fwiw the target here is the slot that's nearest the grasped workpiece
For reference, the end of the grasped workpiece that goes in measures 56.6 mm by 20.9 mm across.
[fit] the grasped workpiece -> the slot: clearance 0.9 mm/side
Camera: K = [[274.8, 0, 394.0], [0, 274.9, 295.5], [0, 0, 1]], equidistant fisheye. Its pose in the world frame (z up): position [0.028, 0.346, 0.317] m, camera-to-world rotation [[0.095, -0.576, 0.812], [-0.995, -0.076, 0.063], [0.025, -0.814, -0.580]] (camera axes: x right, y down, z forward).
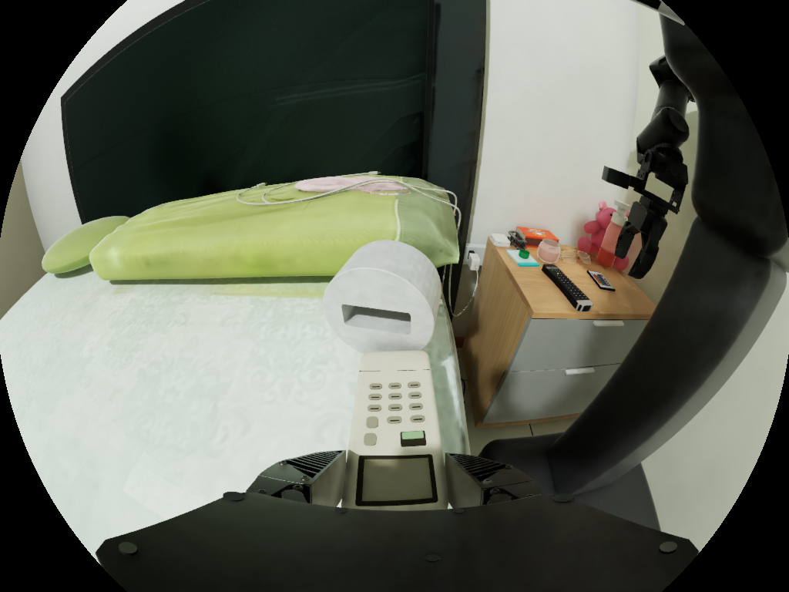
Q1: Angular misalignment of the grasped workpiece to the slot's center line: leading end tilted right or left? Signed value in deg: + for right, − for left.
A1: -11.4

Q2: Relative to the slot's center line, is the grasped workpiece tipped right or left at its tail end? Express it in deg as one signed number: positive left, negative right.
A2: -11.4

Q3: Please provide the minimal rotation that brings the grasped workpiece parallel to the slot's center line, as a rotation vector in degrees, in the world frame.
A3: [-1, -9, -14]

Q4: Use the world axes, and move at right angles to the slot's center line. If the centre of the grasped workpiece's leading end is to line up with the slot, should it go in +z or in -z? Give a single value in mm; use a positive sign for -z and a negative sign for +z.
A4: -34.0

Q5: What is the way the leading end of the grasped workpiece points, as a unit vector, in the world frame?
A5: [0.98, 0.09, -0.15]

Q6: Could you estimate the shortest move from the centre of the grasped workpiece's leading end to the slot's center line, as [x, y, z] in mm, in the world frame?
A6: [3.0, 18.8, 34.0]

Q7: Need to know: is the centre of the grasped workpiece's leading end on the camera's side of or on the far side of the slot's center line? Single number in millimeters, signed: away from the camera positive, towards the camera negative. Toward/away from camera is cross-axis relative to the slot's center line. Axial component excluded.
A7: 27.8

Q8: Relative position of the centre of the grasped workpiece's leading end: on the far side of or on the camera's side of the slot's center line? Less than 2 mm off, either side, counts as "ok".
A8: Far side

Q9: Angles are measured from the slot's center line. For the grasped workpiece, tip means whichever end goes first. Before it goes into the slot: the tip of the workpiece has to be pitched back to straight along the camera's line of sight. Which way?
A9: Toward the lens

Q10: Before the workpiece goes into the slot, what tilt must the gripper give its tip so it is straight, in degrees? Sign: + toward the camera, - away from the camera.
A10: +12.4°

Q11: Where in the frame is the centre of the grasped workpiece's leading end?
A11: (394, 358)

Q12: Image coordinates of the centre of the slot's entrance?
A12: (375, 319)

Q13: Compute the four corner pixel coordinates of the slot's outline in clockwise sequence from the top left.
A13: (340, 303), (410, 313), (410, 335), (344, 324)

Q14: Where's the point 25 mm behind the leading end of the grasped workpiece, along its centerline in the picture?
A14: (395, 378)

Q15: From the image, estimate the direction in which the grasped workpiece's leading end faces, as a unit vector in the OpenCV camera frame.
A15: [0.00, -0.45, 0.89]

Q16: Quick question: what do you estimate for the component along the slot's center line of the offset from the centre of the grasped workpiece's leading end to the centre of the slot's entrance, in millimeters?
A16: 7.4

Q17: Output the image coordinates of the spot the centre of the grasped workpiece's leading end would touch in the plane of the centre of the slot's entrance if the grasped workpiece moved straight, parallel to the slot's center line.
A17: (397, 352)
